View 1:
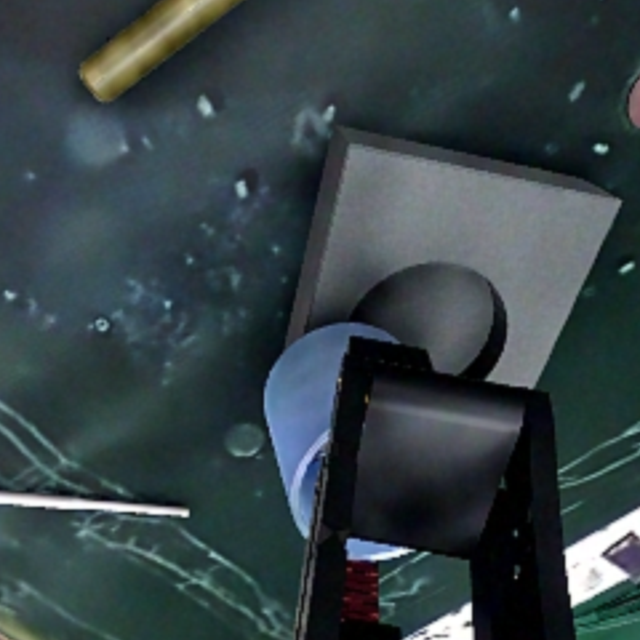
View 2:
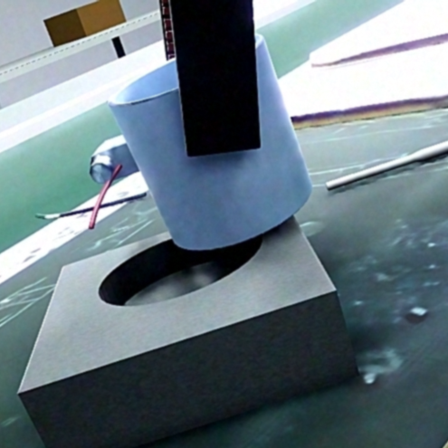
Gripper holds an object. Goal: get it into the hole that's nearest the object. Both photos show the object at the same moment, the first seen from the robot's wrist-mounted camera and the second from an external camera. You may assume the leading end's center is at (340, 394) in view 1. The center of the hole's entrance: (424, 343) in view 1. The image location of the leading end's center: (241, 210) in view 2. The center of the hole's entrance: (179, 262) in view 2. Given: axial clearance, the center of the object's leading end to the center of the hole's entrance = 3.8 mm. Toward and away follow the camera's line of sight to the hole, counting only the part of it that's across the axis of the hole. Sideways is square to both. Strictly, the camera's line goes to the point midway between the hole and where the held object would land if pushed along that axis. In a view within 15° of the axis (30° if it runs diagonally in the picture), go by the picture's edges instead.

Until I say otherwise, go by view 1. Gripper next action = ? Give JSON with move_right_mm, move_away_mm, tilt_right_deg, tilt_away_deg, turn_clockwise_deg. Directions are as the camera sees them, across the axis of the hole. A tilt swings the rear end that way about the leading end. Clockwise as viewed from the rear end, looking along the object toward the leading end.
{"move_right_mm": 34.8, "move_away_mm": -3.1, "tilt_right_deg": -6, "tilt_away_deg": 1, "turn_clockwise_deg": 0}
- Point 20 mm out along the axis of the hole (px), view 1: (441, 372)
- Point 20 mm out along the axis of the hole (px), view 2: (160, 210)
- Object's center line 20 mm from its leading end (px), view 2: (221, 162)
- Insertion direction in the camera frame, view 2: [0.30, 0.85, 0.43]
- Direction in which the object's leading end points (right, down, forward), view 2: [0.36, 0.80, 0.49]
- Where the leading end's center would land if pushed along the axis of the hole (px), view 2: (244, 220)
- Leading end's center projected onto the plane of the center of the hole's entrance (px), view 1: (338, 388)
